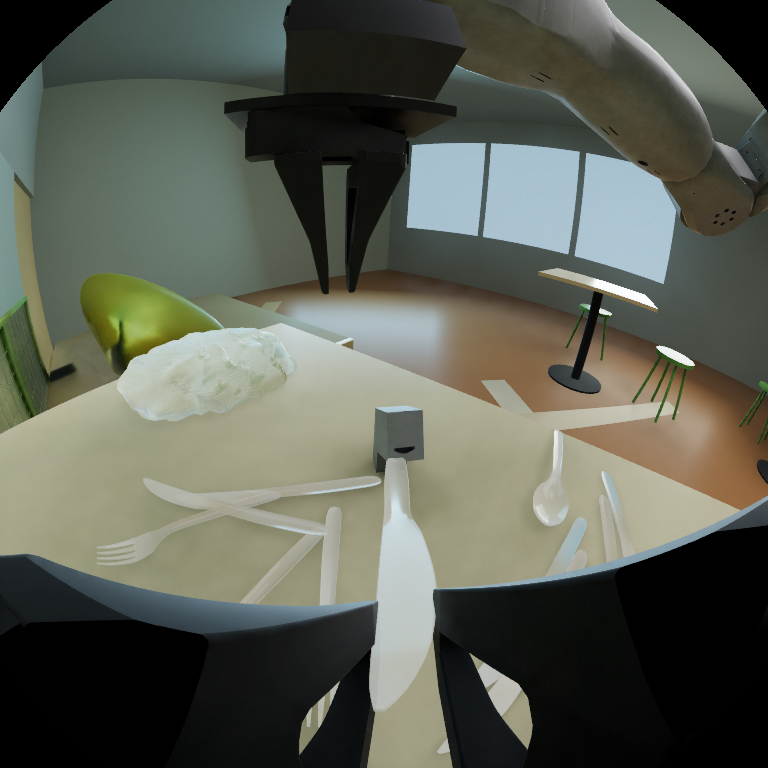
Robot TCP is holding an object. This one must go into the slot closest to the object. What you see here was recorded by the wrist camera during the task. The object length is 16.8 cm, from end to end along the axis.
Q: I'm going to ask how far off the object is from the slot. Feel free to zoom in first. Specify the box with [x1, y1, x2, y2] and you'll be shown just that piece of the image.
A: [360, 410, 460, 510]
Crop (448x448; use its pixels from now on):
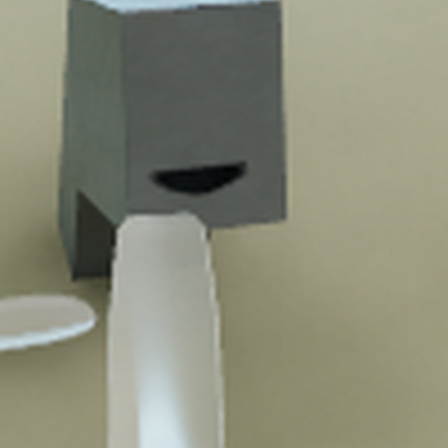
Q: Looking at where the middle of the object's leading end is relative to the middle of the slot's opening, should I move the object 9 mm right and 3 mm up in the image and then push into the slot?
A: Not yet. Tilt the object's rear end 15° right, pivoting on its leading end. Then make that move, and push it straight in.
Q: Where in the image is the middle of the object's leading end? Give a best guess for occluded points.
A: (160, 217)
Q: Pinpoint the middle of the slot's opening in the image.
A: (199, 181)
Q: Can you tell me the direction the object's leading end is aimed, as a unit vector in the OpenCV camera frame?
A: [0.02, -0.05, 1.00]
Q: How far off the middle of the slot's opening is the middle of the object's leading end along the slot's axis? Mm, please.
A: 10 mm
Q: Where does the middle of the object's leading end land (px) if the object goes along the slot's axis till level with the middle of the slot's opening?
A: (142, 201)
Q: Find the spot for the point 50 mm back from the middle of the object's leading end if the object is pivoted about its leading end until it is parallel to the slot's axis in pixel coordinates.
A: (283, 321)
